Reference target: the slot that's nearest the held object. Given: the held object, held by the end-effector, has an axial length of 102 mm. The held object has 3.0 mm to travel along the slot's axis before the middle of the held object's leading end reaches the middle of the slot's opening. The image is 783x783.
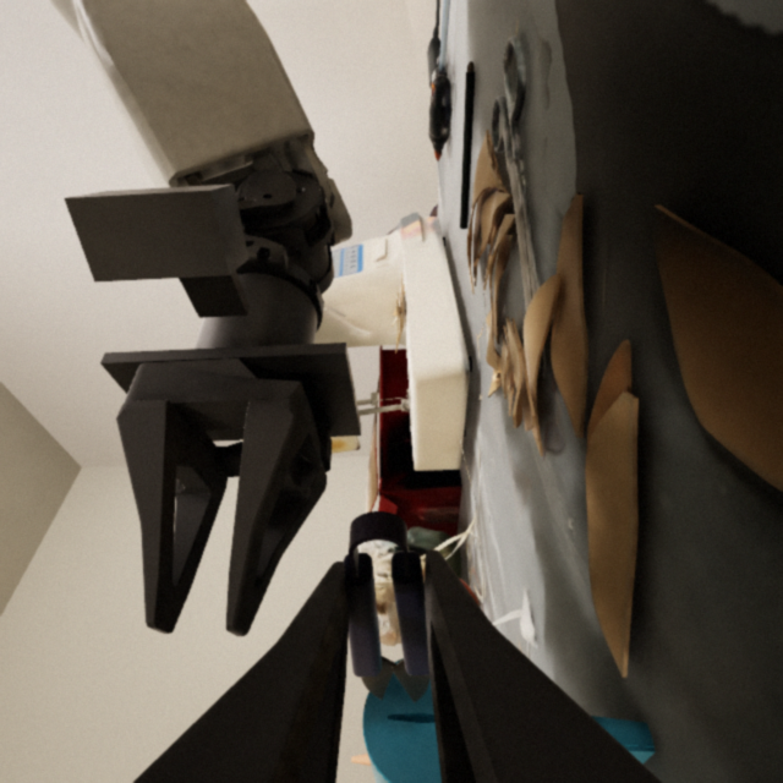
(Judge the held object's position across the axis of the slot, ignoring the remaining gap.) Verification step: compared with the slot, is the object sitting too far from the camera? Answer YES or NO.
YES

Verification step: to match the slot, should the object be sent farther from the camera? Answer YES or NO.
NO

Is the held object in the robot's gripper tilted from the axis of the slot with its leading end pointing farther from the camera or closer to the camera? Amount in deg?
0.4° farther

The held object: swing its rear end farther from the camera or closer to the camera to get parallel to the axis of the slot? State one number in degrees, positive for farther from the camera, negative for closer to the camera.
+0.4

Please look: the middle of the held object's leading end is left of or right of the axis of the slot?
left

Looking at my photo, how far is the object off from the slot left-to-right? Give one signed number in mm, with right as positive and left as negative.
-7.5 mm

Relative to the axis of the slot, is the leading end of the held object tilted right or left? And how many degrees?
0.2° right

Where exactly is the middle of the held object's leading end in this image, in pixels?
(398, 701)

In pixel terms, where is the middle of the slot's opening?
(421, 718)

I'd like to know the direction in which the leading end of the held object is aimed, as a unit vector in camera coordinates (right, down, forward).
[0.05, 0.78, 0.62]

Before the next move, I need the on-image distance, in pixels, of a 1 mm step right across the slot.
2.9

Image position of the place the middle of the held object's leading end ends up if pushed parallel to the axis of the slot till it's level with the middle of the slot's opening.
(398, 704)

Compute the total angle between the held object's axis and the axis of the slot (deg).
0.5
